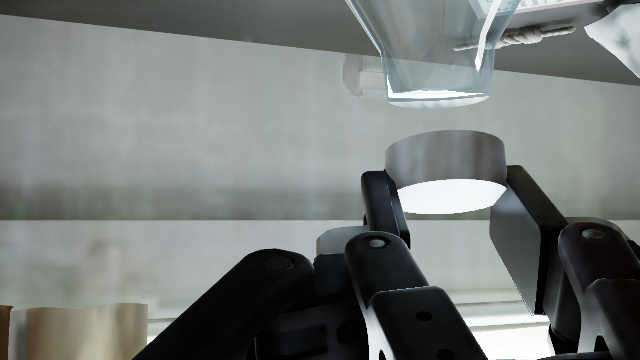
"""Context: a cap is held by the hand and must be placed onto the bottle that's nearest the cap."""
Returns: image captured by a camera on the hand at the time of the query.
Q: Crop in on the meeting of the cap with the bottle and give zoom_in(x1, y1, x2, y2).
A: zoom_in(360, 70, 550, 260)
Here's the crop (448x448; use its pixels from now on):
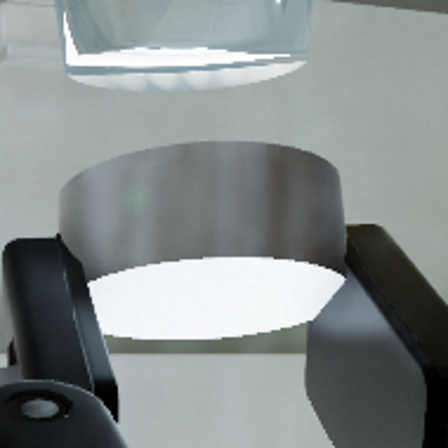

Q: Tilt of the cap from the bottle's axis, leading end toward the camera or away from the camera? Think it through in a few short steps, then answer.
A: If it were straight, the cap would be seen about 81° from end-on
It's seen about 70° from end-on
Its rear end leans 81 - 70 = 11° toward the camera, so its leading end points away from the camera
Answer: away

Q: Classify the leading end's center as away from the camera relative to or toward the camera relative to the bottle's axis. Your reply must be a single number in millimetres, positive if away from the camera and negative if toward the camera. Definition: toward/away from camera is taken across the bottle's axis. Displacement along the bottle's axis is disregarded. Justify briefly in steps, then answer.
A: Leading end at x=196, y=194, bottle at x=185, y=64
Gap along the axis ≈ 12.8 mm
Pushed straight on, it lands at x=192, y=75
Its miss has a component of 11.4 px away from the camera
Scale that way ≈ 2.17 px/mm
Offset = 11.4 / 2.17 = 5.3 mm
Answer: 5.3

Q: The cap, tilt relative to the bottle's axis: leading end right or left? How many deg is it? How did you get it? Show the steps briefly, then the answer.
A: Leading end at x=196, y=194
10 mm back along its center line: x=203, y=283
If it were straight, that would be at x=200, y=287
The difference has a component of 3.2 px right
At about 9.7 px/mm, that's 3.2 / 9.7 = 0.3 mm
Its rear end leans asin(0.3 / 10) = 2° that way, so its leading end points left
Answer: 2° left

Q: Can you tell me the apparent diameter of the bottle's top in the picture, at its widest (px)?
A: 247

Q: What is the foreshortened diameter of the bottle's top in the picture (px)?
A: 57

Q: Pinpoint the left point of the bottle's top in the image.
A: x=63, y=72

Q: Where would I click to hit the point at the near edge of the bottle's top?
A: x=184, y=34

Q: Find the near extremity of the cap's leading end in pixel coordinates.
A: x=194, y=141

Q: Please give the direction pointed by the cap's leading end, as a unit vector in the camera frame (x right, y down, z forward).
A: [-0.01, -0.95, 0.31]
